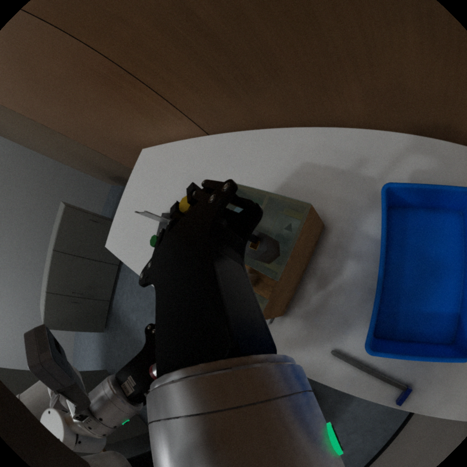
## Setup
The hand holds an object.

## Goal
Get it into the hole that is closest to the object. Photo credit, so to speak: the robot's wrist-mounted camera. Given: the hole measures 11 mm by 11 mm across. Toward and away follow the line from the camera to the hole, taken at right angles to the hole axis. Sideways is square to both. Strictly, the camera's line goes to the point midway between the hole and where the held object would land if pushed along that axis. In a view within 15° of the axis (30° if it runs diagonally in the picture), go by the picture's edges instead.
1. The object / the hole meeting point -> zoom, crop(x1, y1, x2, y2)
crop(200, 190, 300, 290)
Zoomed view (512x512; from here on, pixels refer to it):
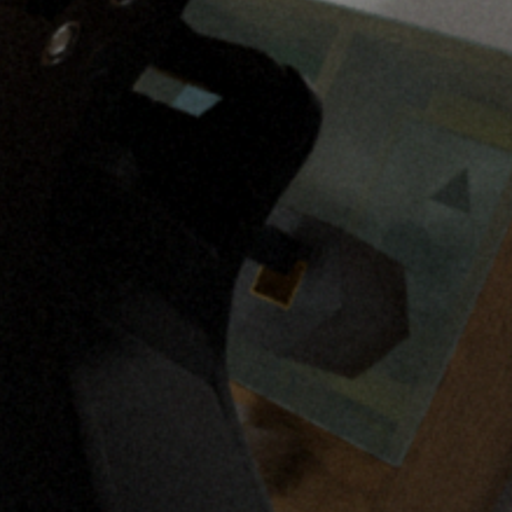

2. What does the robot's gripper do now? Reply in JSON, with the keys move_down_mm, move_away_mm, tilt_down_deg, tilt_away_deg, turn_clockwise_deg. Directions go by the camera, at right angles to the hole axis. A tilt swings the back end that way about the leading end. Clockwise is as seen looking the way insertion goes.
{"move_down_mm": 5.9, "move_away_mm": 0.0, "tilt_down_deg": 1, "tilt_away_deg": 0, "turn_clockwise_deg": -6}

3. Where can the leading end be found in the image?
(287, 255)

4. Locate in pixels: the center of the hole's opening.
(278, 278)

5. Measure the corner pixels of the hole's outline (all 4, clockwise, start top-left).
(270, 249), (305, 264), (287, 306), (252, 290)

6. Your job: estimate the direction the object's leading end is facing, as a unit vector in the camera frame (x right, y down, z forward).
[0.55, 0.26, 0.79]

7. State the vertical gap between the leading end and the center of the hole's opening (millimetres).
0.8

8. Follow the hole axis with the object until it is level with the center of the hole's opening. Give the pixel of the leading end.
(289, 255)

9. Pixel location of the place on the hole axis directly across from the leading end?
(277, 277)
